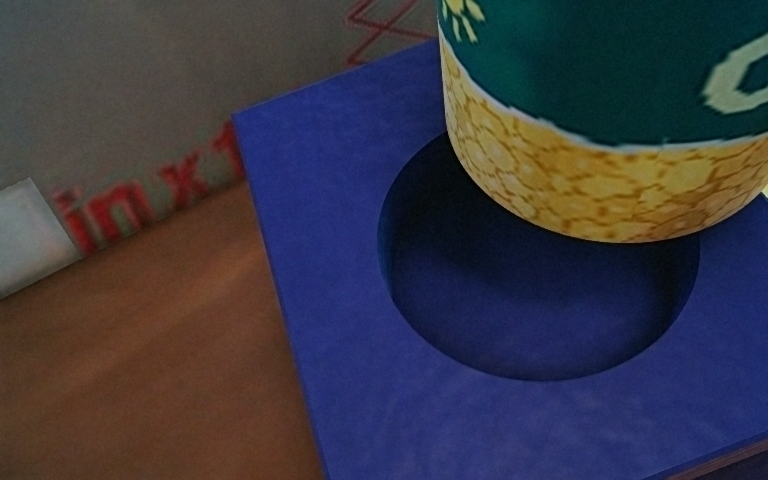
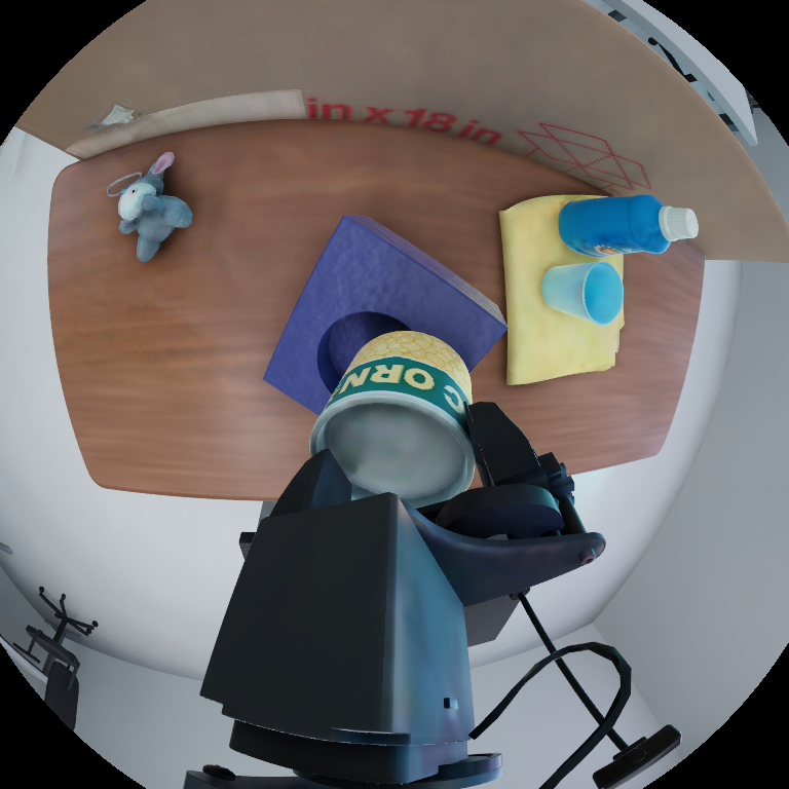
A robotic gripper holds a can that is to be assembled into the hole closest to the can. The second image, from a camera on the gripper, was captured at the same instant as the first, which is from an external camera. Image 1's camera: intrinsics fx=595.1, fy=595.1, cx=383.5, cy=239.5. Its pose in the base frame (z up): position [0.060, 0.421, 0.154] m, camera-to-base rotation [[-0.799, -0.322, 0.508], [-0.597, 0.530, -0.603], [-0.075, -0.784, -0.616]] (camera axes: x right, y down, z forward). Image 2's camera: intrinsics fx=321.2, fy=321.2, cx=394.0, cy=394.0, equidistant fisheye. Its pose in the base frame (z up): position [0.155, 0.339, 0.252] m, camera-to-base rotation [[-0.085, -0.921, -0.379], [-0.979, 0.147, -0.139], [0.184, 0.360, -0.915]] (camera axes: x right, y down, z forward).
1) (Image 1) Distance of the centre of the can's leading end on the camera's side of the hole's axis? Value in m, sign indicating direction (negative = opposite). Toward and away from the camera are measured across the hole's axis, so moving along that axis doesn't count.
-0.0215
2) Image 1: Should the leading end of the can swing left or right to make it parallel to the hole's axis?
right
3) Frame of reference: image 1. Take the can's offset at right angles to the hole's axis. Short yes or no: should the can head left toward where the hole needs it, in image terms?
Yes
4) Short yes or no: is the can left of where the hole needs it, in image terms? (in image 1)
No
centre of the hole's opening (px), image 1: (529, 228)
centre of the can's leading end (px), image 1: (606, 104)
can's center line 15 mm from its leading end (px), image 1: (621, 48)
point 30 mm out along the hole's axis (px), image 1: (536, 139)
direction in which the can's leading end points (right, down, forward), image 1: [0.15, 0.48, 0.87]
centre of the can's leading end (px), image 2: (409, 387)
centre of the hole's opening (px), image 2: (370, 367)
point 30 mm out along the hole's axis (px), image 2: (357, 394)
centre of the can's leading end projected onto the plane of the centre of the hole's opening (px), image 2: (412, 373)
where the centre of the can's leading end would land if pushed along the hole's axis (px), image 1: (595, 154)
